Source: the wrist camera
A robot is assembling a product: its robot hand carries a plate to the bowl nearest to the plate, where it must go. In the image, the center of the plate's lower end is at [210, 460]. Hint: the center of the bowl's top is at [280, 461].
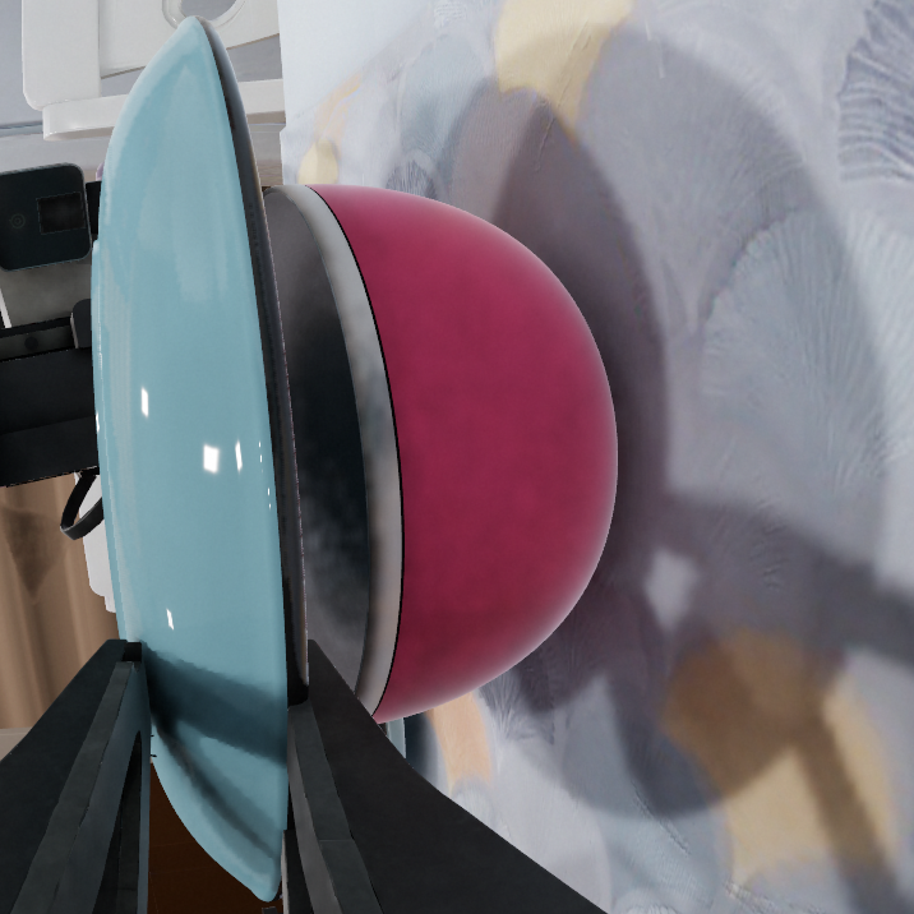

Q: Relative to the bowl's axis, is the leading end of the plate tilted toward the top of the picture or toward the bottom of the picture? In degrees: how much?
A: down, 1°
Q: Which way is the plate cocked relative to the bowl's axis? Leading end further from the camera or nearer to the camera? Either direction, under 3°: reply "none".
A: none
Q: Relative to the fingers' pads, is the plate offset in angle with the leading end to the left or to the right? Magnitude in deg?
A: right, 82°
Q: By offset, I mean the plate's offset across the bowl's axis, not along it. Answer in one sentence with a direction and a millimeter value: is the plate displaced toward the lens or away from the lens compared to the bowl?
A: It is displaced 5.6 mm toward the lens.
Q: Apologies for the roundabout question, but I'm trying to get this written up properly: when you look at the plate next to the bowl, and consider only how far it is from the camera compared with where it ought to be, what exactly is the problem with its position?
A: It's too close to the camera
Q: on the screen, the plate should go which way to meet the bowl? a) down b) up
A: a
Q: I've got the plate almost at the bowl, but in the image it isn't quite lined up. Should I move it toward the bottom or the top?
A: bottom
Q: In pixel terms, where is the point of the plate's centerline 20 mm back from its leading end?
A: [118, 468]
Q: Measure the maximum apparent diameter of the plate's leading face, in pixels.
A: 885 px
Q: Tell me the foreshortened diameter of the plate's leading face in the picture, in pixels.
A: 114 px
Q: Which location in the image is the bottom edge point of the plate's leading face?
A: [248, 840]
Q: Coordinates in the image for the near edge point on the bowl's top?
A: [365, 454]
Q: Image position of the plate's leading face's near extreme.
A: [298, 446]
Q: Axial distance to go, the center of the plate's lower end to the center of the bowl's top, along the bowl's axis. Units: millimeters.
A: 16.4 mm
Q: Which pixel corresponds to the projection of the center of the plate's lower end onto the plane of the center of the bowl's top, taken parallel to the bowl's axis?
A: [284, 453]
